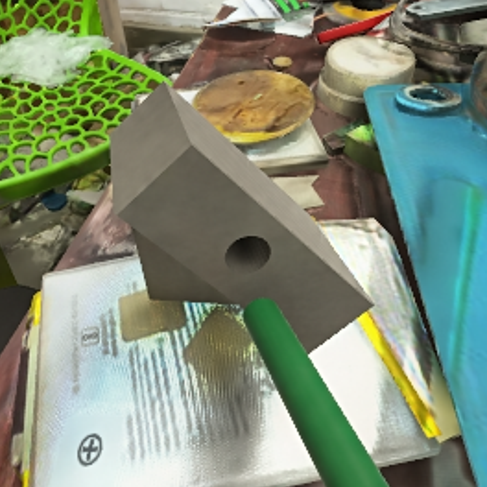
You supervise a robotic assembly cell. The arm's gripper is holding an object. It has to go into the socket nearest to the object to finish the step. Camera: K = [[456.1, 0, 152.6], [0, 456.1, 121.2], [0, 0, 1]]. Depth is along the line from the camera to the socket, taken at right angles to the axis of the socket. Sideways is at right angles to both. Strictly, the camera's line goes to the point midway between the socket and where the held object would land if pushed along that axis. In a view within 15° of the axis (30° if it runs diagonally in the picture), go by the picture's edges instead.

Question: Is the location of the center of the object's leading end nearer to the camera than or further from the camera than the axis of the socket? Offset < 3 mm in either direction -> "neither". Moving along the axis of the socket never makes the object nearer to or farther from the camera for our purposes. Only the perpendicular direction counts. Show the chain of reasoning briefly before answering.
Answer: Leading end at [258, 311], socket at [247, 255]
Gap along the axis ≈ 4.9 mm
Pushed straight in, it lands at [250, 290]
Its miss has a component of 33.1 px further from the camera
Scale that way ≈ 4.29 px/mm
Offset = 33.1 / 4.29 = 7.7 mm
Final answer: Further
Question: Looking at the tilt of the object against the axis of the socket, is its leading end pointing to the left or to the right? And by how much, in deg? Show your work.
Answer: Leading end at [258, 311]
20 mm back along its center line: [320, 421]
If it were straight, that would be at [308, 430]
The difference has a component of 14.6 px to the right
At about 7.74 px/mm, that's 14.6 / 7.74 = 1.9 mm
Its back end leans asin(1.9 / 20) = 5° that way, so its leading end points to the left
Final answer: 5 degrees left
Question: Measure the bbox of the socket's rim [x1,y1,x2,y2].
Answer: [224, 236, 270, 273]
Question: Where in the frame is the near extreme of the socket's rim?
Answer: [240, 238]
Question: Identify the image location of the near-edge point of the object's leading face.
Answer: [253, 298]
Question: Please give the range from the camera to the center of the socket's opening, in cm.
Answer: 8.4 cm
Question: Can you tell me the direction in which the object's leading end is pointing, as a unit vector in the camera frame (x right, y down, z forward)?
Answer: [-0.18, -0.33, 0.93]
